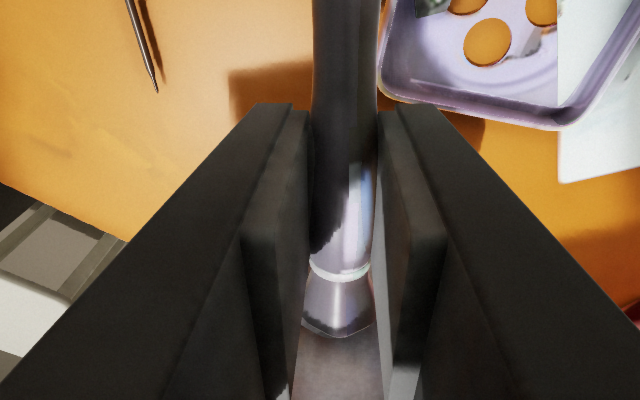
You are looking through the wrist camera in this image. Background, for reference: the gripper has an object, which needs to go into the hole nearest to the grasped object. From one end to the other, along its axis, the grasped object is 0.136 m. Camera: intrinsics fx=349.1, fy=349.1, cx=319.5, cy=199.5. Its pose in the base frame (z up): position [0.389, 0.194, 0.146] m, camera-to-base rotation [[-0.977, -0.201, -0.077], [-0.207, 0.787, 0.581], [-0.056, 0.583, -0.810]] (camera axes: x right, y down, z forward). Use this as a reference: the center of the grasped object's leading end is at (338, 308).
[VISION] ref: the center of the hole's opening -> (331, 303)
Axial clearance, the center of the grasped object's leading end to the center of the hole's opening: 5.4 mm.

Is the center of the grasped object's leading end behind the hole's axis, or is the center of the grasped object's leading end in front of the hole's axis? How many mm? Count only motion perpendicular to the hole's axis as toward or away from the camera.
in front, 5.6 mm
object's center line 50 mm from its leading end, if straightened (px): (344, 97)
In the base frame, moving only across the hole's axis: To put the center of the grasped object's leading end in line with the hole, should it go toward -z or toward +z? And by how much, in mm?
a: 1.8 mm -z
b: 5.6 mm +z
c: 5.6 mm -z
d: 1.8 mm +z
c
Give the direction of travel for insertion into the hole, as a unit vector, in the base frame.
[-0.22, 0.98, 0.00]
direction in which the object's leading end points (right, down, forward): [0.01, 0.85, 0.53]
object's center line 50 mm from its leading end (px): (343, 91)
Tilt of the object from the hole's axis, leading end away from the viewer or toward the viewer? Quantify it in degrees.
toward, 3.7 degrees
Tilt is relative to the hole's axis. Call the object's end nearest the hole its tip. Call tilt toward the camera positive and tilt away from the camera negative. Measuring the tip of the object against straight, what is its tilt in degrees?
+3.7°
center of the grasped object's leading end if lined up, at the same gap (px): (331, 289)
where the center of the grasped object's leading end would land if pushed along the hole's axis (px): (338, 322)
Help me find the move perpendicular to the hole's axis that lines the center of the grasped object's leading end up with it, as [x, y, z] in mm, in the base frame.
[1.9, 0.4, -5.6]
